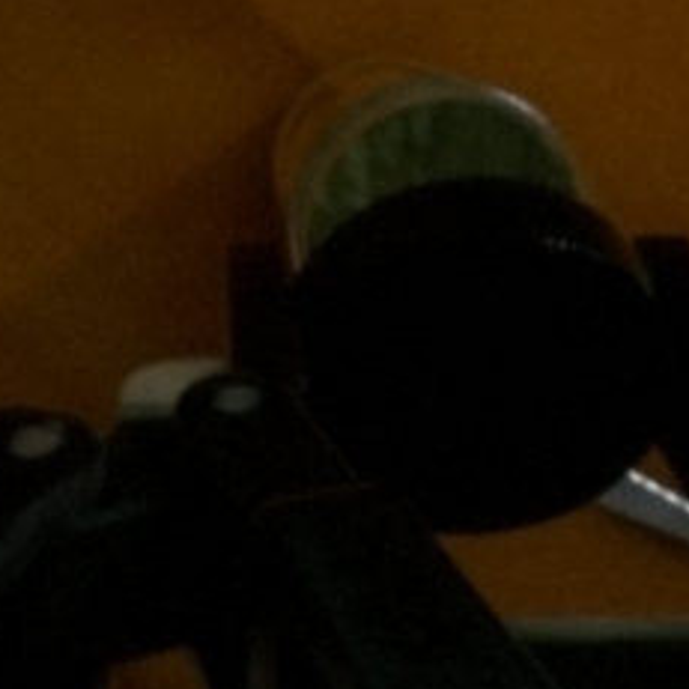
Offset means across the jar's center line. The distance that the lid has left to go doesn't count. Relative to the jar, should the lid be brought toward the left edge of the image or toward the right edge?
It should be brought toward the right edge.
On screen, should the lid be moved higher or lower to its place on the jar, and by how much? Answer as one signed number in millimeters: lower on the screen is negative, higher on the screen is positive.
+8.3 mm
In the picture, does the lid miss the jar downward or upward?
It misses downward in the picture.
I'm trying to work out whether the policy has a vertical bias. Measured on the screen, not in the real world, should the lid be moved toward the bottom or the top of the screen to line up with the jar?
Top
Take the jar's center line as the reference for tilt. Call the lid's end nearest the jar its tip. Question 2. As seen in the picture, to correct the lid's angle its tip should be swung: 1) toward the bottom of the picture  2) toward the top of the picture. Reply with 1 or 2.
1
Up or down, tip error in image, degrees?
Up 25.0°
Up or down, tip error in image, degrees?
Up 25.0°
